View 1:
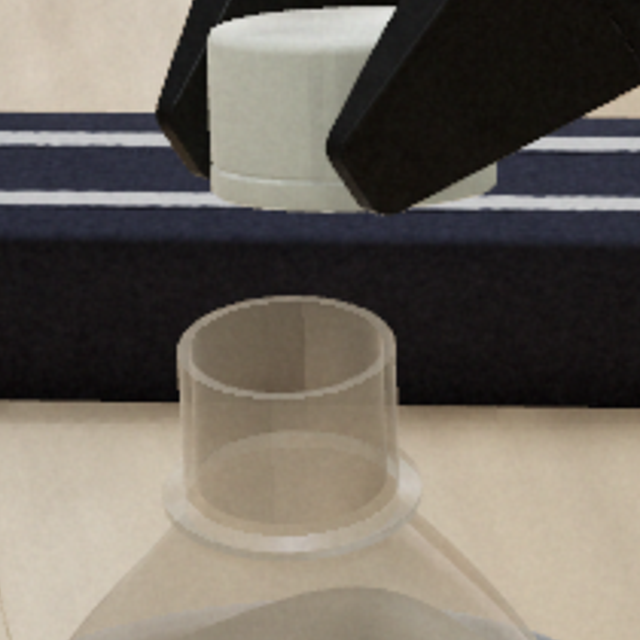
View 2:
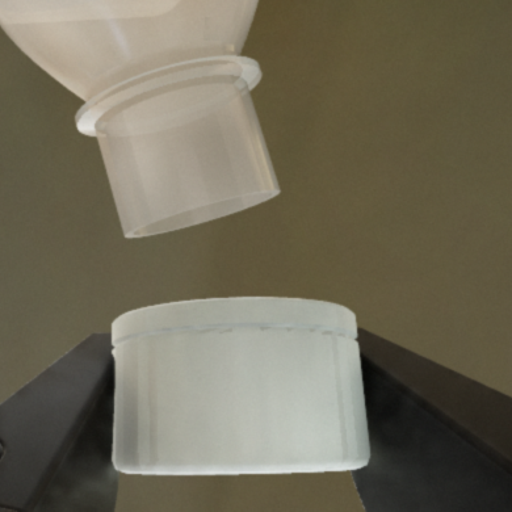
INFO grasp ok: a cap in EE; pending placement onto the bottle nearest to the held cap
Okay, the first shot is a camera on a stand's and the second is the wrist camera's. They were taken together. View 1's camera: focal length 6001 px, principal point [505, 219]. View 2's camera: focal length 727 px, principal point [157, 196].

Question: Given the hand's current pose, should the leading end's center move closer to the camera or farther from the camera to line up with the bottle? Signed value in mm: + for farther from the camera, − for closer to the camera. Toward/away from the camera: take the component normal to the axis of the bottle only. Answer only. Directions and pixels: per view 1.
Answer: -7.3

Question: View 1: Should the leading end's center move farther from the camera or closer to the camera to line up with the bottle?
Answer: closer

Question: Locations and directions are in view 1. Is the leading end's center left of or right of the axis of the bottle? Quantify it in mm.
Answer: 8.4 mm right

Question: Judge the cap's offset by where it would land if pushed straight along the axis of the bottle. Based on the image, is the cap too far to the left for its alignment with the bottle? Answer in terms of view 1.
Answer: No

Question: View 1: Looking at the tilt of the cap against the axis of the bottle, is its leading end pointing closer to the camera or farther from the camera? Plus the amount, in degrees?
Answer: 18 degrees closer
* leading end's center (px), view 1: [354, 189]
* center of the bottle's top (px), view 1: [286, 346]
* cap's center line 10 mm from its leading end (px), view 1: [351, 102]
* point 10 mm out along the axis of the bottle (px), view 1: [283, 268]
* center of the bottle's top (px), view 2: [202, 215]
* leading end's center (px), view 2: [231, 319]
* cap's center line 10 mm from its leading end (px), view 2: [235, 396]
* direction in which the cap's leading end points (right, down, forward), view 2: [-0.02, -0.94, 0.33]
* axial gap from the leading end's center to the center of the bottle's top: 16.0 mm
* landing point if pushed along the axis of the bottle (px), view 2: [198, 207]
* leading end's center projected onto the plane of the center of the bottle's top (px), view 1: [358, 313]

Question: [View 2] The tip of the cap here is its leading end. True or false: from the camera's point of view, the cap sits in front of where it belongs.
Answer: True

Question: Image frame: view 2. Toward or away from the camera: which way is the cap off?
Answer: Toward the camera
